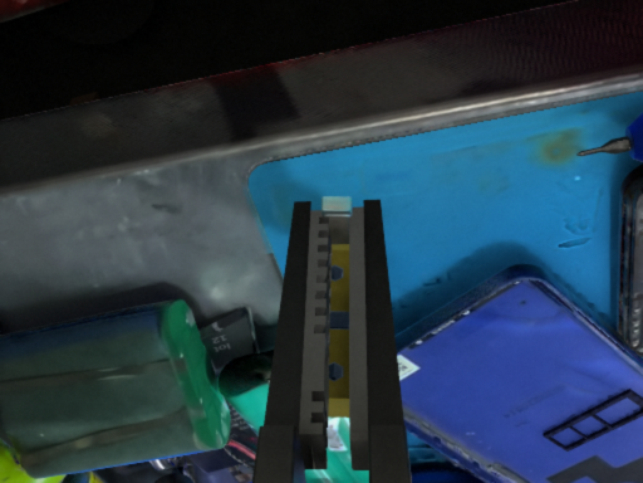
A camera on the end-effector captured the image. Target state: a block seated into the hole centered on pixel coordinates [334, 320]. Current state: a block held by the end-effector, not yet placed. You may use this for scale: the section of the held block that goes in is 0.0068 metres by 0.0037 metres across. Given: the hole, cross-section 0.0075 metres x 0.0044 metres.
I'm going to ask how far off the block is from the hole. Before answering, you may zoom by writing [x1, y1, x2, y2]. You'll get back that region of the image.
[240, 140, 460, 360]
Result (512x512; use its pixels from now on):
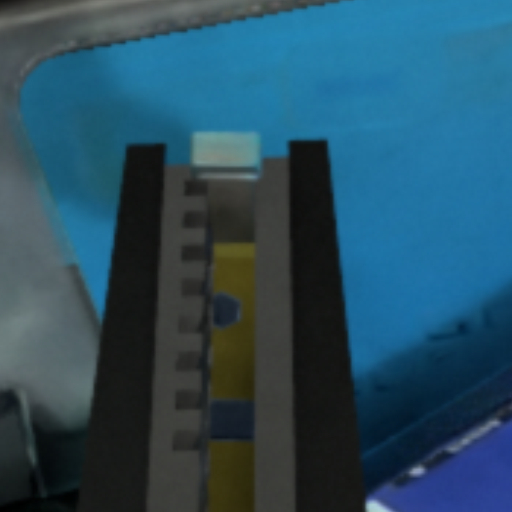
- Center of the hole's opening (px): (220, 420)
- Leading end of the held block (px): (231, 230)
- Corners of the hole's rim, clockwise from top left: (184, 400), (256, 402), (256, 439), (183, 438)
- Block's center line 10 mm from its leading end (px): (233, 166)
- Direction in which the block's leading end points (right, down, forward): [0.00, 0.57, 0.82]
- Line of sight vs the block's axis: 35°
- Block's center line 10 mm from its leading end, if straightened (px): (234, 166)
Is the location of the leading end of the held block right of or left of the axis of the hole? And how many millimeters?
0.0 mm
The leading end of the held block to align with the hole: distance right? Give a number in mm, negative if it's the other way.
0.0
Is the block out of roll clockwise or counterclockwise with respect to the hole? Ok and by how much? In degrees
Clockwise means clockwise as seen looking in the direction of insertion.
0°
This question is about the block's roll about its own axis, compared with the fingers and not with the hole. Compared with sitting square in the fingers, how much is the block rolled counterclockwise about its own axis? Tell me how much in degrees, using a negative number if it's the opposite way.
0
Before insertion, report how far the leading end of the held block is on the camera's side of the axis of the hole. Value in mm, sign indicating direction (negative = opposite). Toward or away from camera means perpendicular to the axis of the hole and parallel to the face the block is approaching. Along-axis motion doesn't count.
-8.4
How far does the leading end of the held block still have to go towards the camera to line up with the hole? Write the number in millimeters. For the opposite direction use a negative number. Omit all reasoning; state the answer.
8.4
